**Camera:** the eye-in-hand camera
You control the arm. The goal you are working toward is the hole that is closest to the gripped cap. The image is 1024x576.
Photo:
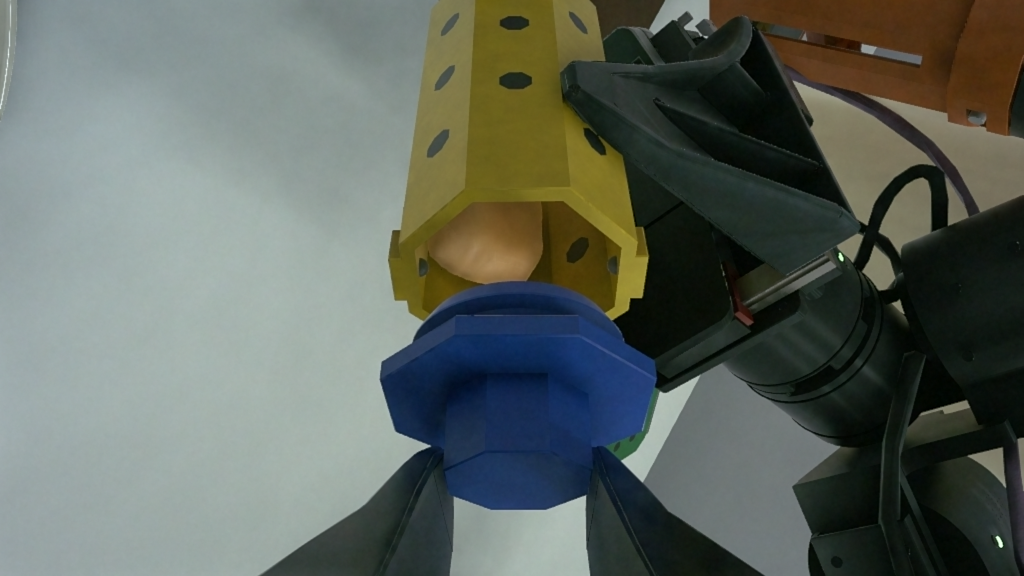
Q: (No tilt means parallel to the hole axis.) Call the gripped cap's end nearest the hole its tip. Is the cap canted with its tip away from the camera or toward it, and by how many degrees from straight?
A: Tip toward the camera, 8°

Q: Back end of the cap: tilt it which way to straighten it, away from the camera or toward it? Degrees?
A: Toward the camera, 8°
